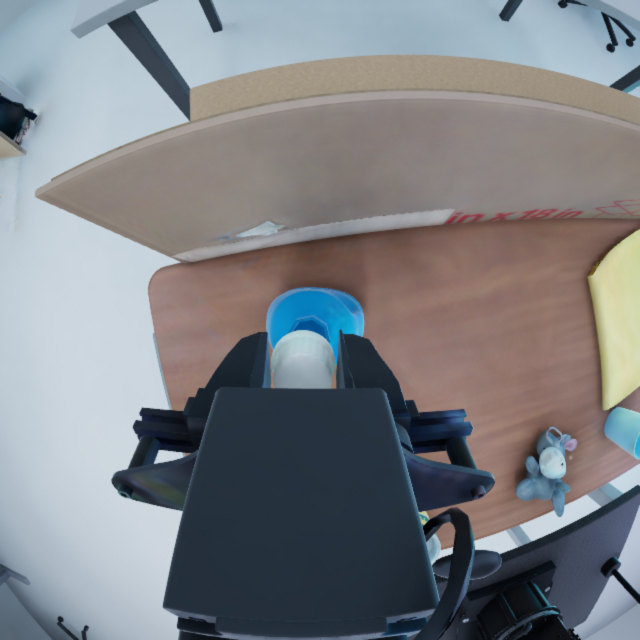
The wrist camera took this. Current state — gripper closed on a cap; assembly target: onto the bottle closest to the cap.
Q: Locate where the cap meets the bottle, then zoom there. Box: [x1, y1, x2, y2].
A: [230, 290, 370, 430]
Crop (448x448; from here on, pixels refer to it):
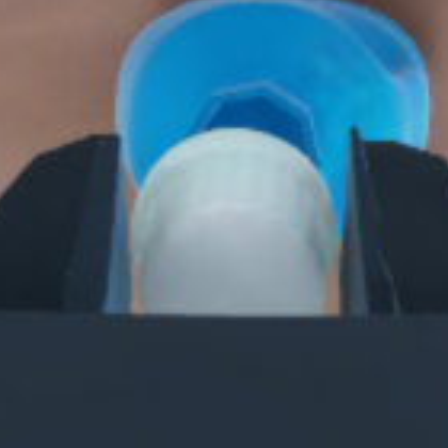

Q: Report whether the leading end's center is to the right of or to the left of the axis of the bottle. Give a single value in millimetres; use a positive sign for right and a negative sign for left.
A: -1

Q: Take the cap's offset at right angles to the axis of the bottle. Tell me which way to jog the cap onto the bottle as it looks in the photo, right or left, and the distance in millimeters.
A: Right, 1 millimeter

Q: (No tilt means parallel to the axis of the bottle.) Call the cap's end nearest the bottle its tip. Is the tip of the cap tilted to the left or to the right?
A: The tip is tilted to the left.

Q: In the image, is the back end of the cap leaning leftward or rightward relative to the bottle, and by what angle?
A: Rightward, 3°

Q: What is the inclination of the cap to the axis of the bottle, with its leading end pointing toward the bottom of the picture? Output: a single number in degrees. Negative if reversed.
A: -7

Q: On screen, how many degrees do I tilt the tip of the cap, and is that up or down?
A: 7°, down

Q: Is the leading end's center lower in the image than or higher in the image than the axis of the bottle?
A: Lower

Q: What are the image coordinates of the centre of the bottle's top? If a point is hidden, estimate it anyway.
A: [251, 154]

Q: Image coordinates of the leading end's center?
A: [234, 223]

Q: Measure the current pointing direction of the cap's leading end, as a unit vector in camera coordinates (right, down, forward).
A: [-0.04, -0.20, 0.98]

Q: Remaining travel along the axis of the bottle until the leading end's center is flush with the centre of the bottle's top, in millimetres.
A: Unclear when looking along the axis: about 13 to 29 mm. A look from the side would settle it.

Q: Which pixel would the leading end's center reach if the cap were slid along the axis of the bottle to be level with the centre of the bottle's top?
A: [244, 195]
